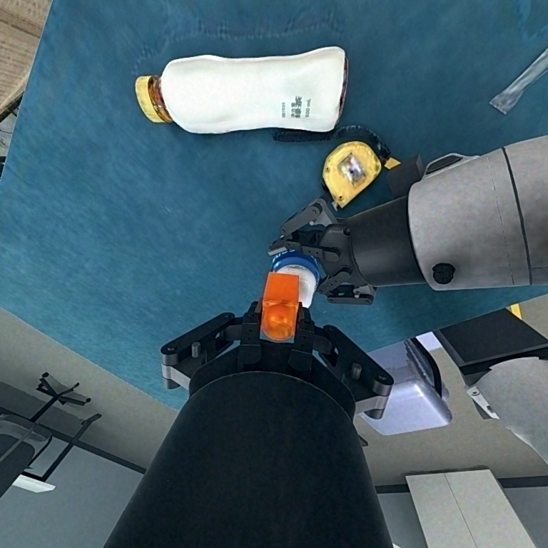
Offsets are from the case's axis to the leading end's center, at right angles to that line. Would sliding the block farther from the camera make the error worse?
No
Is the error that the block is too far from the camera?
No
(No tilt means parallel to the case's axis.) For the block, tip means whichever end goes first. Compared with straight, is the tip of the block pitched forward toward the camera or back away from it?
The tip is pitched forward toward the camera.
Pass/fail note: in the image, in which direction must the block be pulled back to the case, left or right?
Right
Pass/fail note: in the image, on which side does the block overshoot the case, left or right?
Left
